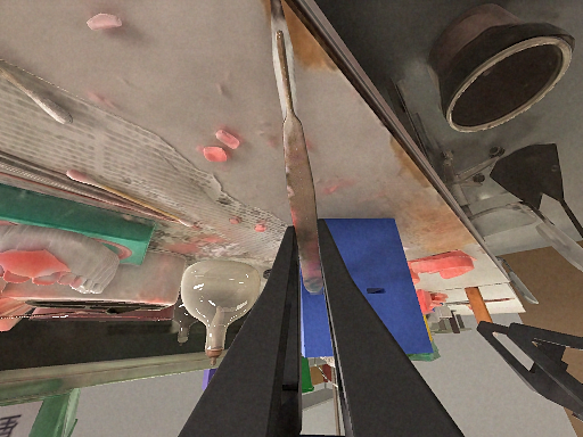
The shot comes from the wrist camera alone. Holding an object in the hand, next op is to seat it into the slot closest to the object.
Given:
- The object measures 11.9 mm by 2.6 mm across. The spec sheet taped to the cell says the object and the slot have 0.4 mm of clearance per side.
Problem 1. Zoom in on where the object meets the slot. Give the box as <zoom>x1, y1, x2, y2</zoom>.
<zoom>250, 220, 370, 340</zoom>
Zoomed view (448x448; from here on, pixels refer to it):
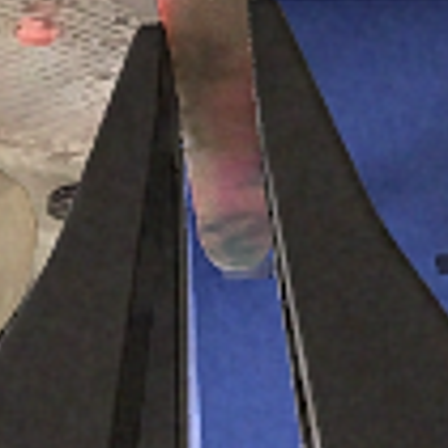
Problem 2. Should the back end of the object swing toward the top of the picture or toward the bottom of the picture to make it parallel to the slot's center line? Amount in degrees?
down, 19°
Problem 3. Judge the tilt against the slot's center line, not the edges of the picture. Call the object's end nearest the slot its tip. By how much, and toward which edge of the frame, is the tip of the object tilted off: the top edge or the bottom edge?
19° toward the bottom edge
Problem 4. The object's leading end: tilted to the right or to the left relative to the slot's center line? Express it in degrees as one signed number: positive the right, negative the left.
10
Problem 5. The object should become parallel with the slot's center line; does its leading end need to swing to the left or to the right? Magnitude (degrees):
left, 10°
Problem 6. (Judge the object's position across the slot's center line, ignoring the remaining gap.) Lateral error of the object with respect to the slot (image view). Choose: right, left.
Left
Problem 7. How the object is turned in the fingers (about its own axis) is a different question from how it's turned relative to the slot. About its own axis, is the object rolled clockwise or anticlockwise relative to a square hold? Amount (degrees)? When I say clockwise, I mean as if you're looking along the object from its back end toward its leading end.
0°
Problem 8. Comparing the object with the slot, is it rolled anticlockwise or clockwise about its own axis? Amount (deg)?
clockwise, 1°
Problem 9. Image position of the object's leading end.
[240, 265]
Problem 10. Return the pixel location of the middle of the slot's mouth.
[257, 269]
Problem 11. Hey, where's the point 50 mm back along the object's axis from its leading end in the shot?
[215, 79]
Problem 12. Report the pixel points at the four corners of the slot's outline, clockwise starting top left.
[220, 260], [291, 258], [293, 278], [222, 280]
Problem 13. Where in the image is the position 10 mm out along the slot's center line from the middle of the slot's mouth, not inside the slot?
[266, 260]
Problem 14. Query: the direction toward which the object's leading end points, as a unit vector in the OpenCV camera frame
[0.14, 0.72, 0.67]
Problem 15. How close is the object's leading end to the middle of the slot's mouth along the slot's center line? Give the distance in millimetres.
Unclear from nearly end-on: about 0 to 8 mm. A look from the side would settle it.
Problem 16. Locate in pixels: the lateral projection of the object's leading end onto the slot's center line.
[261, 265]
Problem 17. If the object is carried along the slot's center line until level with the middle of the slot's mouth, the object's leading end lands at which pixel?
[237, 269]
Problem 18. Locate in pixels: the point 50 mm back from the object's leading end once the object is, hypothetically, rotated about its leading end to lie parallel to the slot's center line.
[297, 200]
